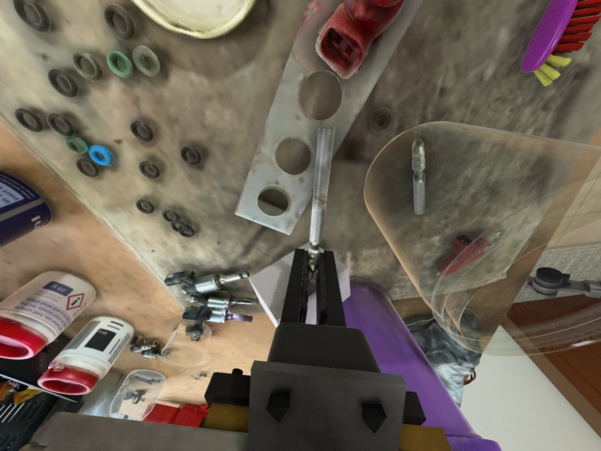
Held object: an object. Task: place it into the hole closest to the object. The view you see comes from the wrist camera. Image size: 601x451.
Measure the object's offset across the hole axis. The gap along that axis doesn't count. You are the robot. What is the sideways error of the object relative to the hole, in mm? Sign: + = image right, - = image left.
+1.2 mm

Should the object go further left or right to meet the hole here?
left

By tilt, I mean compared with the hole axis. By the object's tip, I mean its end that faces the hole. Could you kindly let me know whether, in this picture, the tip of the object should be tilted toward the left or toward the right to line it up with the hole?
The tip should be tilted toward the right.

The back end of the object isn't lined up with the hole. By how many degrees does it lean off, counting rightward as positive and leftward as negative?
+12°

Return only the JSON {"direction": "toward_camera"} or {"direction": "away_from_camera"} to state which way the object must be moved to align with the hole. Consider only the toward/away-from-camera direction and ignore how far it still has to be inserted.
{"direction": "away_from_camera"}

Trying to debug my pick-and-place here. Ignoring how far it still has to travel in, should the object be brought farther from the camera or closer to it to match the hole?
Farther

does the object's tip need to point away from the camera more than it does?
no

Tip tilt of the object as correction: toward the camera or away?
As correction, the tip should be tilted 2° toward the camera.
